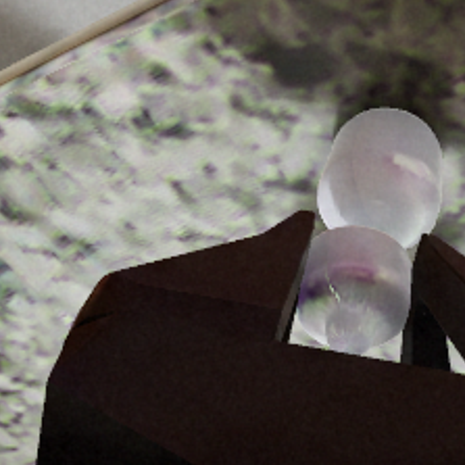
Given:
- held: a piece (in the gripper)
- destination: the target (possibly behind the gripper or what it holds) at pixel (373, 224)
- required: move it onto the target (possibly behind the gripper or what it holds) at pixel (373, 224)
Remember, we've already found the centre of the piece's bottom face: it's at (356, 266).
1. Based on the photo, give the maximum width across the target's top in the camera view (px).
74 px

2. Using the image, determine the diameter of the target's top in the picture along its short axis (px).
57 px

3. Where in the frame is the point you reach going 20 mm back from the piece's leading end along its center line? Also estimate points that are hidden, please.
(349, 341)

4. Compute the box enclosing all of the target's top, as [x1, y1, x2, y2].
[337, 195, 410, 253]

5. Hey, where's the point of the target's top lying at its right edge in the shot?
(410, 232)

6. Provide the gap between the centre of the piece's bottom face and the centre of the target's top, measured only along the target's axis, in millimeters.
22.5 mm

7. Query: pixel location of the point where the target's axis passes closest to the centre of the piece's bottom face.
(360, 293)

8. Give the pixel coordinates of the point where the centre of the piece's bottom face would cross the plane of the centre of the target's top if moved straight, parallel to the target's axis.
(370, 199)

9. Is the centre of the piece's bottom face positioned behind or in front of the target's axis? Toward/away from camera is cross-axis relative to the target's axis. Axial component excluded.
In front

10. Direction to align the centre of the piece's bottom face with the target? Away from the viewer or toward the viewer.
Away

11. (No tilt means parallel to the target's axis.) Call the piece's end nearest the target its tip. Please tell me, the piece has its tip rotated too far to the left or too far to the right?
Too far to the left.
